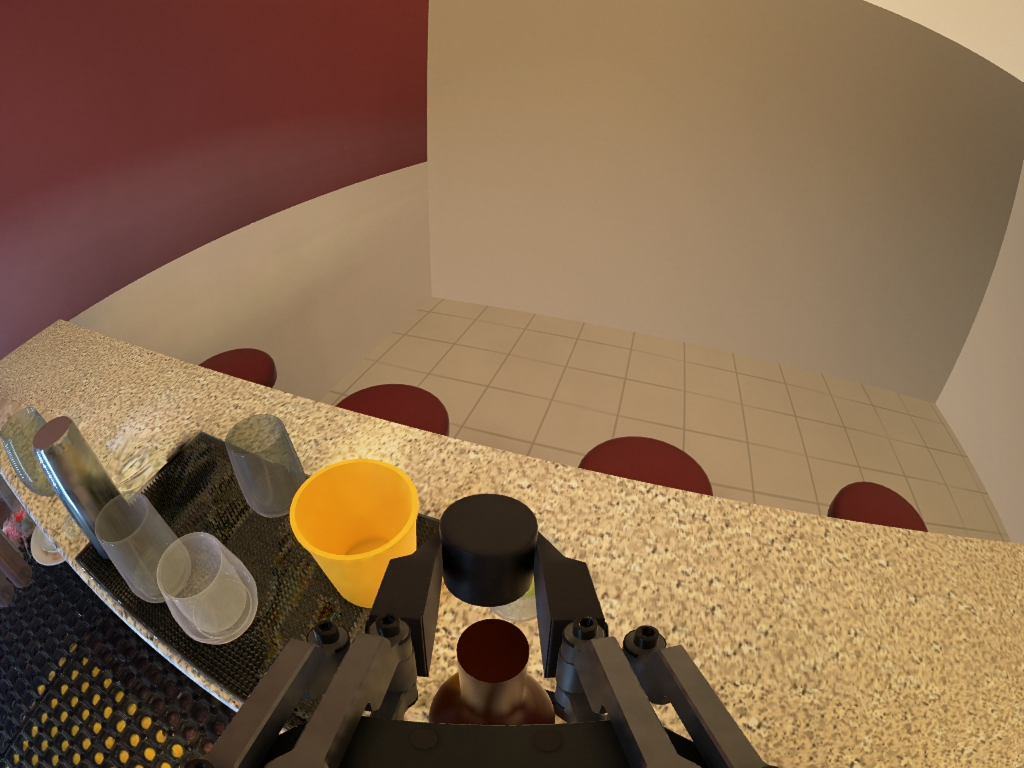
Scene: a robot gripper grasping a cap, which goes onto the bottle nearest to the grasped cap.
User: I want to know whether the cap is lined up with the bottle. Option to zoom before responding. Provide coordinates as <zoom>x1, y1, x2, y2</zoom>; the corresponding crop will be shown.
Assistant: <zoom>350, 460, 650, 760</zoom>
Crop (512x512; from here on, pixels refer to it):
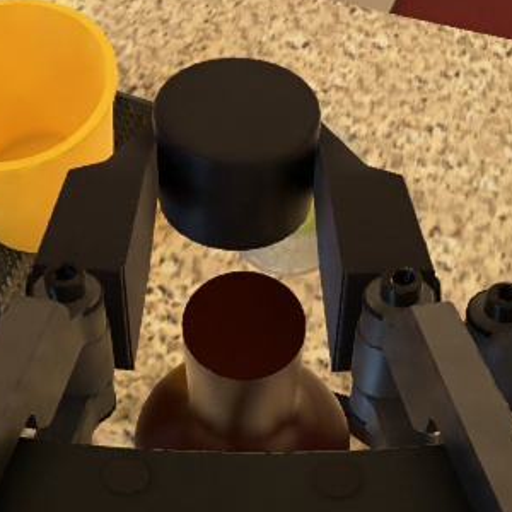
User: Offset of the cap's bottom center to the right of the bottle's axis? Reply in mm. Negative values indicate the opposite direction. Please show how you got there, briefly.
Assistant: Bottom at (235, 193), bottle at (244, 322)
Gap along the axis ≈ 33.5 mm
Pushed straight on, it lands at (235, 266)
Its miss has a component of 8.6 px to the left
Scale that way ≈ 4.4 px/mm
Offset = 8.6 / 4.4 = 2.0 mm
Answer: -2.0
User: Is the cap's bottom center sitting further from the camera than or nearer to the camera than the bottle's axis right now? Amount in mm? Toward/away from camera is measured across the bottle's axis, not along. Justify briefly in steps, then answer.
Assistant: Bottom at (235, 193), bottle at (244, 322)
Gap along the axis ≈ 33.5 mm
Pushed straight on, it lands at (235, 266)
Its miss has a component of 56.3 px further from the camera
Scale that way ≈ 3.81 px/mm
Offset = 56.3 / 3.81 = 14.8 mm
Answer: 14.8 mm further
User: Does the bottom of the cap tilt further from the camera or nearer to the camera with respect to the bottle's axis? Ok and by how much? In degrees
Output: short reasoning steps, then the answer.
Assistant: Bottom at (235, 193)
20 mm back along its center line: (236, 119)
If it were straight, that would be at (235, 136)
The difference has a component of 18.1 px further from the camera
At about 4.31 px/mm, that's 18.1 / 4.31 = 4.2 mm
Its top leans asin(4.2 / 20) = 12° that way, so its bottom points nearer to the camera
Answer: 12° nearer
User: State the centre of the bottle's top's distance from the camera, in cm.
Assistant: 18.6 cm
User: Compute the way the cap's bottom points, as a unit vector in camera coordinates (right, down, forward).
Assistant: [-0.04, 0.92, 0.38]
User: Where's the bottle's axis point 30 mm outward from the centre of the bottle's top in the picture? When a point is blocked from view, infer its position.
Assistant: (245, 265)
